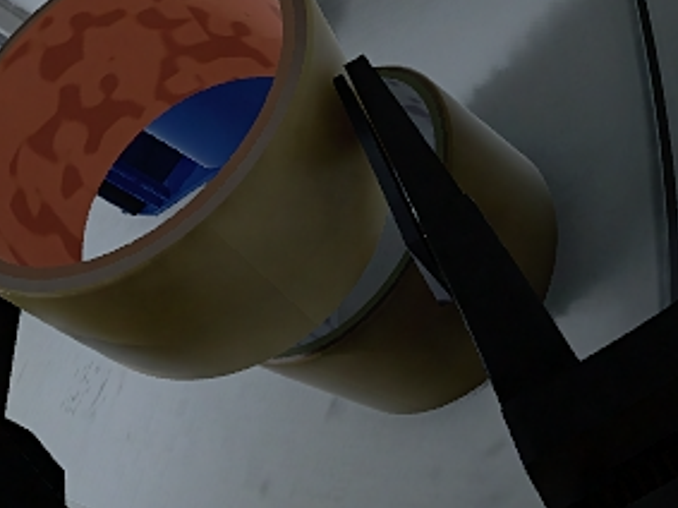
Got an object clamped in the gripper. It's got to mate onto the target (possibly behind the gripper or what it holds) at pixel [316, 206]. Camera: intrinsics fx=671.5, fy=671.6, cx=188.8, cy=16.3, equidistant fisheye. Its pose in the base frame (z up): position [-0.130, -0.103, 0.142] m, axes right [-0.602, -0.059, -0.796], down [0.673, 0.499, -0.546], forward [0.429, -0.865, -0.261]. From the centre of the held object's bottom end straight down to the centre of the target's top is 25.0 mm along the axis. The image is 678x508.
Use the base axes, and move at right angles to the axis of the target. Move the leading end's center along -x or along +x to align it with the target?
-x
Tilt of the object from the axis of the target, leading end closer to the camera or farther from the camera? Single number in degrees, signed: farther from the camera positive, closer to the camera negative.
23.7
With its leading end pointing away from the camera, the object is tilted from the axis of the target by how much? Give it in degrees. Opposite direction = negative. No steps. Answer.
23.7
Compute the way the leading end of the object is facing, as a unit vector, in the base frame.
[0.39, -0.20, -0.90]
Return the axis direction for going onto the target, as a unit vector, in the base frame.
[0.00, 0.00, -1.00]
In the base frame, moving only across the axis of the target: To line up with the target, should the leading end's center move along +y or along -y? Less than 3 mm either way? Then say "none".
-y
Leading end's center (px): (213, 204)
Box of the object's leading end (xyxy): [65, 60, 393, 381]
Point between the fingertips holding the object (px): (159, 202)
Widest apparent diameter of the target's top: 337 px
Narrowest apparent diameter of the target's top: 188 px
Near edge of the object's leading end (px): (343, 305)
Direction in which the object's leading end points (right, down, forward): [0.49, 0.66, 0.57]
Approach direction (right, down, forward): [0.80, 0.55, 0.26]
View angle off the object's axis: 41.5°
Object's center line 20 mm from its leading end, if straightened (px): (143, 164)
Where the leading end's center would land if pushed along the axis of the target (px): (291, 247)
